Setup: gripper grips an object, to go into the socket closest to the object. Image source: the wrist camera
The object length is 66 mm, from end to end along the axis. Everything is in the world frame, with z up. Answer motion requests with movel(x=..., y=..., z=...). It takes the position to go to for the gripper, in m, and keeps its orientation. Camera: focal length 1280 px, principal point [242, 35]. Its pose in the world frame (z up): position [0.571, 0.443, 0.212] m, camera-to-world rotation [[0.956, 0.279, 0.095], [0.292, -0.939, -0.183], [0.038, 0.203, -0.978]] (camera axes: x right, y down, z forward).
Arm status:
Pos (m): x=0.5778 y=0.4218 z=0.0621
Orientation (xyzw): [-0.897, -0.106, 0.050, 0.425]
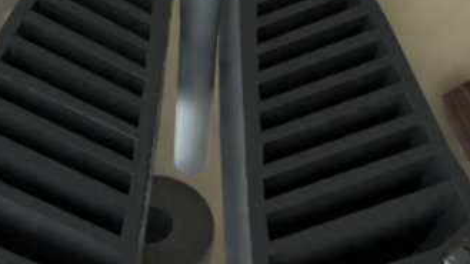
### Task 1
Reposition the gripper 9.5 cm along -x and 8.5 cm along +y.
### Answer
movel(x=0.4828, y=0.5068, z=0.0621)
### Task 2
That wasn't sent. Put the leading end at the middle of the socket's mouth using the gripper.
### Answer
movel(x=0.5747, y=0.4141, z=0.0678)
